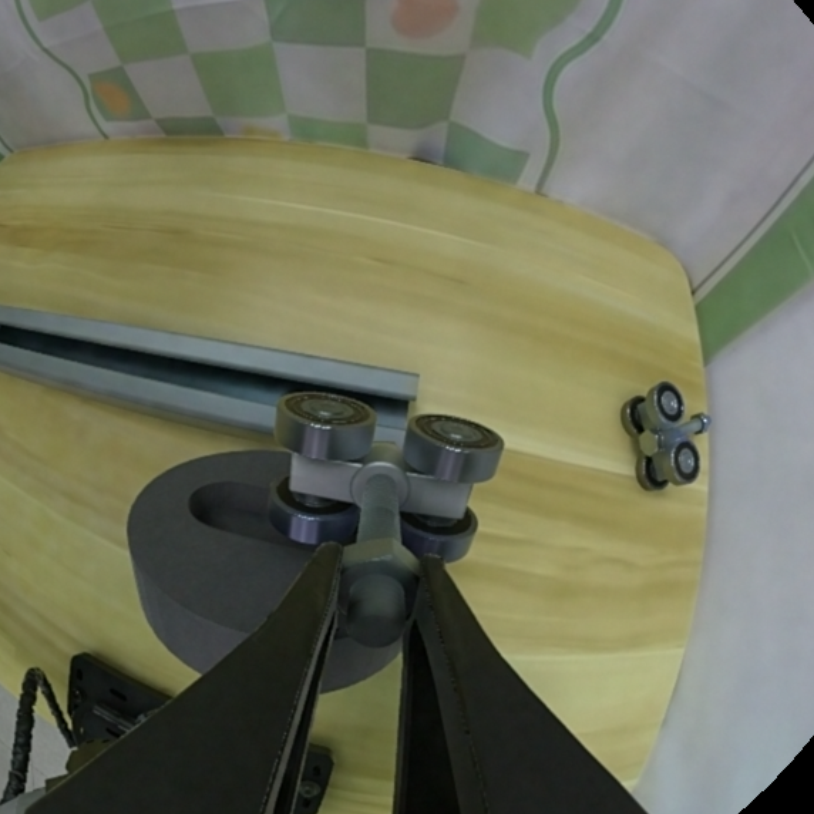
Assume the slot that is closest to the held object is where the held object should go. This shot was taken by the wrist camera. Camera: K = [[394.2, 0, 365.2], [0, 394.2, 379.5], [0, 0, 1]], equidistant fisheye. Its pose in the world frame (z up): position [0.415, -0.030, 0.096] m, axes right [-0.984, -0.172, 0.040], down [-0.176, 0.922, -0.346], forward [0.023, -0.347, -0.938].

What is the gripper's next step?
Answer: Move the held object 34.0 mm left and 4.2 mm farther from the camera. Then slide it straight in.

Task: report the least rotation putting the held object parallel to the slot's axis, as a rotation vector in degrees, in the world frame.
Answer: [0, 0, 0]

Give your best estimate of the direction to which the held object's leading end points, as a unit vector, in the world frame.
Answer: [0.00, 0.83, -0.56]

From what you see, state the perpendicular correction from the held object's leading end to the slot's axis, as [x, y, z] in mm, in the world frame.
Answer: [34.2, -1.1, -1.7]
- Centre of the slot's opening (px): (285, 516)
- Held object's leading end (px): (370, 528)
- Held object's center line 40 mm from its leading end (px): (389, 436)
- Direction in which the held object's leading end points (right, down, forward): [-0.17, 0.96, 0.24]
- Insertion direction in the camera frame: [-0.17, 0.96, 0.24]
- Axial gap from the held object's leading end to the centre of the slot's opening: 3.8 mm
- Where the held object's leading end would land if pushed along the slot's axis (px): (368, 536)
